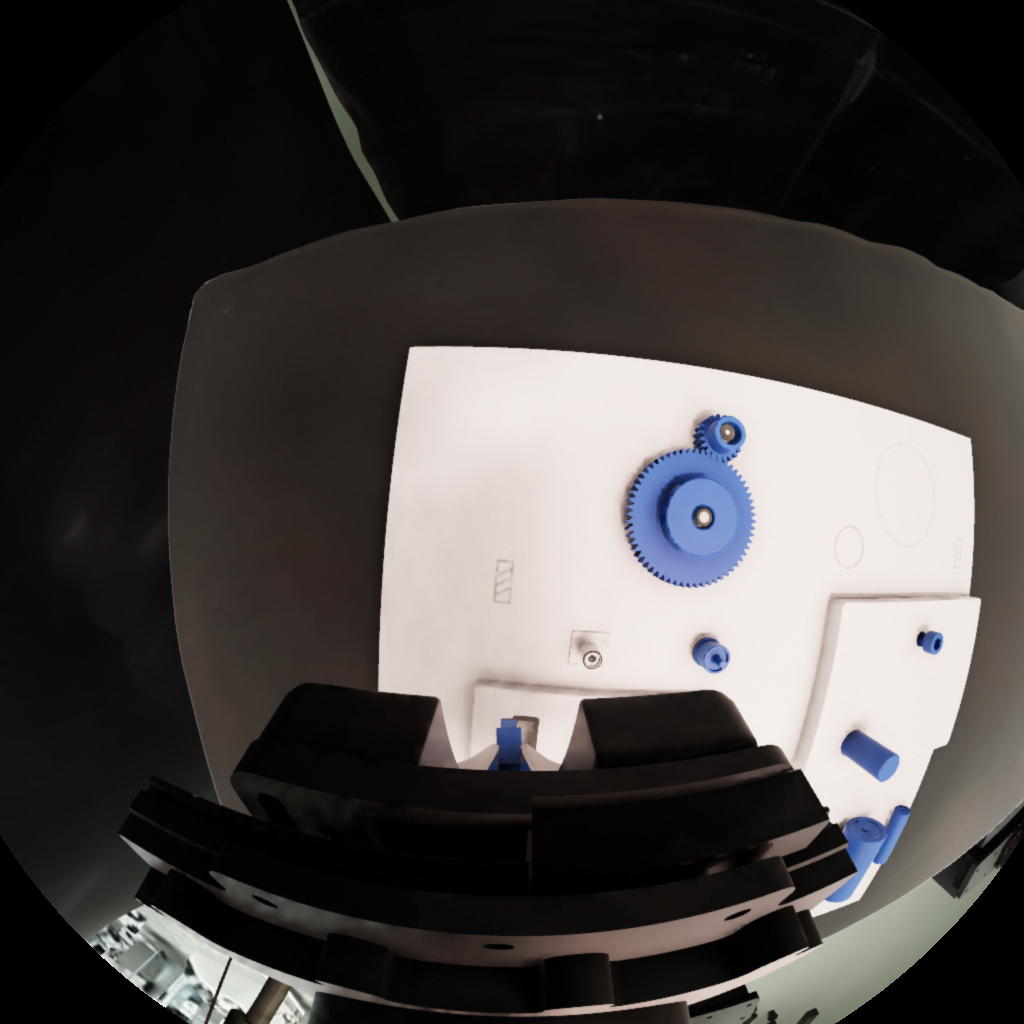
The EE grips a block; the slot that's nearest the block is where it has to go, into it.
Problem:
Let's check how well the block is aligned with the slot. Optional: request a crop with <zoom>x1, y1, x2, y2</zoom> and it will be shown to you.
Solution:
<zoom>450, 640, 590, 780</zoom>
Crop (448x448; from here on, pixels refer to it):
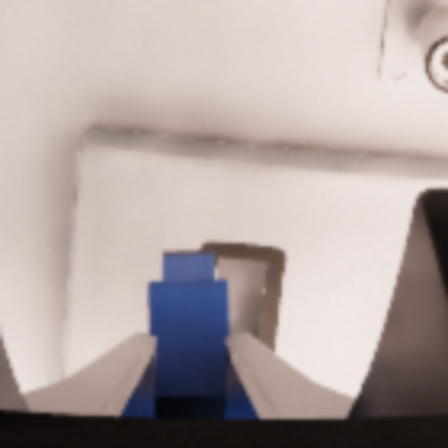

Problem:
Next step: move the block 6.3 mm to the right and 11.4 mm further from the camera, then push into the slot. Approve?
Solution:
Not yet. Tilt the block's rear end 5.9° to the left and 4.4° nearer to the camera, pivoting on its leading end. Roll it 6.8° clockwise, as seen from its rear end. Then make that move, and guide it straight in.

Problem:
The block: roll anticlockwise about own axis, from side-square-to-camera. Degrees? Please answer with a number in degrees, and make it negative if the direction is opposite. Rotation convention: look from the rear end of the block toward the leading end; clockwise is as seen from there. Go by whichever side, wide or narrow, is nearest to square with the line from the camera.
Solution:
2.0

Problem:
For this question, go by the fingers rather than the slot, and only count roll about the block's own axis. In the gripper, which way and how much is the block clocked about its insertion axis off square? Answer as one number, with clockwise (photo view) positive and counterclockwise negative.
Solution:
-3.0°

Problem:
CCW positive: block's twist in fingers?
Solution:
+3.0°

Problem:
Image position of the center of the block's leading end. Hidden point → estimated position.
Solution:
(190, 309)

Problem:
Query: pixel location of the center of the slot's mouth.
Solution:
(236, 316)

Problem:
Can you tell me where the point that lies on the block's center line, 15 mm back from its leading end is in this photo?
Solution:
(190, 374)

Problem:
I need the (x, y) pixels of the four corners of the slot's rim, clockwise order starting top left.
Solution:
(216, 256), (268, 261), (255, 372), (204, 367)

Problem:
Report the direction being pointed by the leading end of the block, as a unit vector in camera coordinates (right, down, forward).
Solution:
[-0.01, -0.04, 1.00]

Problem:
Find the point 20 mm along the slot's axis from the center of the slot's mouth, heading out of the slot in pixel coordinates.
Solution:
(226, 383)

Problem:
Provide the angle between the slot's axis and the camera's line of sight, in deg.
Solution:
28.5°

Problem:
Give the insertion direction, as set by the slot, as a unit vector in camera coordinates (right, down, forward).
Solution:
[0.09, 0.05, 1.00]

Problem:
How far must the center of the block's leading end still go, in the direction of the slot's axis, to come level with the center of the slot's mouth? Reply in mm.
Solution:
21.0 mm

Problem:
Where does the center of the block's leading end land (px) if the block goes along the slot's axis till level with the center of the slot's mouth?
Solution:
(203, 243)

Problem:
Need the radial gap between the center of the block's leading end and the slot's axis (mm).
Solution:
13.1 mm
